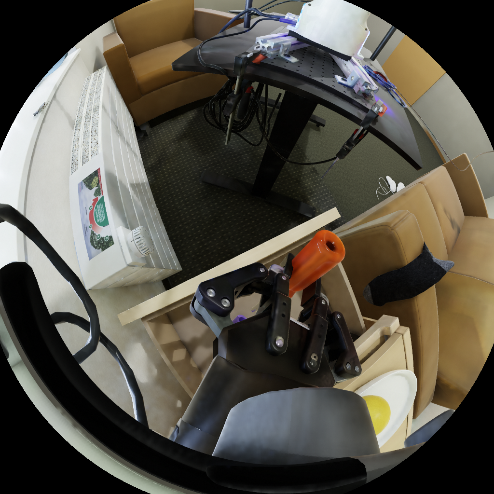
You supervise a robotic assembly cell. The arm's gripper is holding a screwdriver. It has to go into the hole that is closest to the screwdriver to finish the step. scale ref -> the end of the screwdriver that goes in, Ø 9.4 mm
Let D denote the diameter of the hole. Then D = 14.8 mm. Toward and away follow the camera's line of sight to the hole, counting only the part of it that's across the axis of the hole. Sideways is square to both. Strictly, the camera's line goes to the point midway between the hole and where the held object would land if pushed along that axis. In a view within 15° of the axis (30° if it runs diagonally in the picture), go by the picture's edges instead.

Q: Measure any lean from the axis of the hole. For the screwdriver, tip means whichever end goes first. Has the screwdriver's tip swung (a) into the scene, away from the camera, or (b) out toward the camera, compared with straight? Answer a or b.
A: a
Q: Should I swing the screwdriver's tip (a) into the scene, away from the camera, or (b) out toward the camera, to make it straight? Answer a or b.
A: b
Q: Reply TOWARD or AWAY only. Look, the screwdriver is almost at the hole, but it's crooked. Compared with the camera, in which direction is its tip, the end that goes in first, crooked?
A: AWAY
